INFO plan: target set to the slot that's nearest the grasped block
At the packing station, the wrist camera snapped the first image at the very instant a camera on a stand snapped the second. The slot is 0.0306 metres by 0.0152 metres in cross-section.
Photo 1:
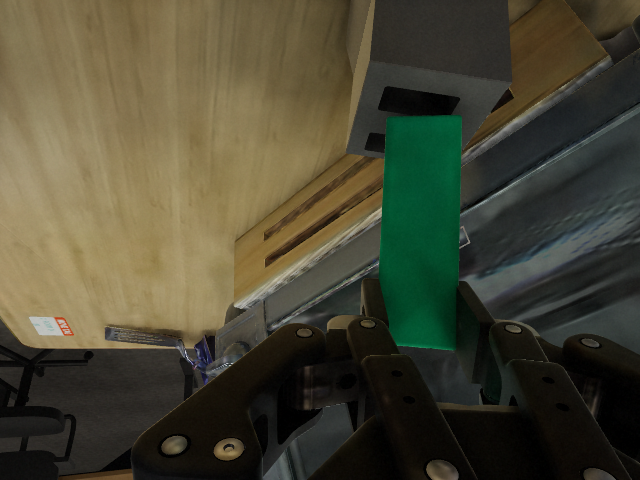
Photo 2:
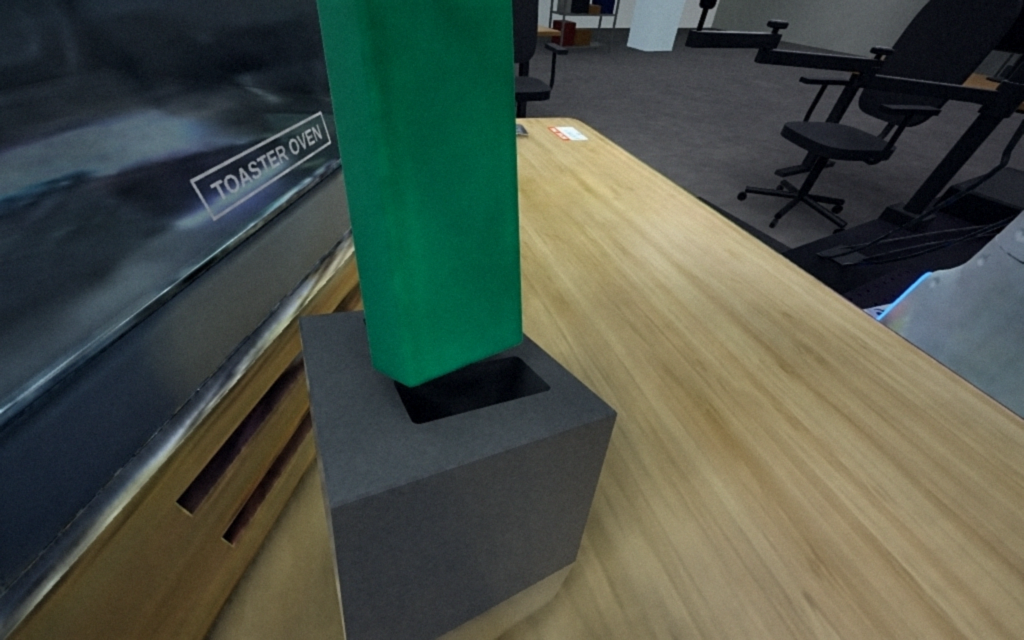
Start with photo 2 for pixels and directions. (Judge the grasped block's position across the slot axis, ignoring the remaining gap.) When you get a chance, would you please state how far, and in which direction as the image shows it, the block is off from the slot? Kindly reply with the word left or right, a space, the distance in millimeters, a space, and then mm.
left 4.8 mm

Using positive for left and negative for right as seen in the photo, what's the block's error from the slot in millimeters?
+4.8 mm

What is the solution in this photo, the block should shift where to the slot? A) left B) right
B

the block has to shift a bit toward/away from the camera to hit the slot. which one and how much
toward, 1.6 mm

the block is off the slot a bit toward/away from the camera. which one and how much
away, 1.6 mm

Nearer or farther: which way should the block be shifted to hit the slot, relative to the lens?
Nearer

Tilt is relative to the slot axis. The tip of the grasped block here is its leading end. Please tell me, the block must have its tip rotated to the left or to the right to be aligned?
To the left.

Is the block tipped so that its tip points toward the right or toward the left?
Its tip points toward the right.

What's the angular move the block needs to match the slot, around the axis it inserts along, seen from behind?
16 degrees clockwise

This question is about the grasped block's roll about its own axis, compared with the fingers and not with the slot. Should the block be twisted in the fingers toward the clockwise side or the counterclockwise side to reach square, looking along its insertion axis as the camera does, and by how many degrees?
the clockwise side, 11 degrees

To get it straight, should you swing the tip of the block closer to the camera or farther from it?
farther

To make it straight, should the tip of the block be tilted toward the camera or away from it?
The tip should be tilted 9° away from the camera.

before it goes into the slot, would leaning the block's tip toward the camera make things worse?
yes
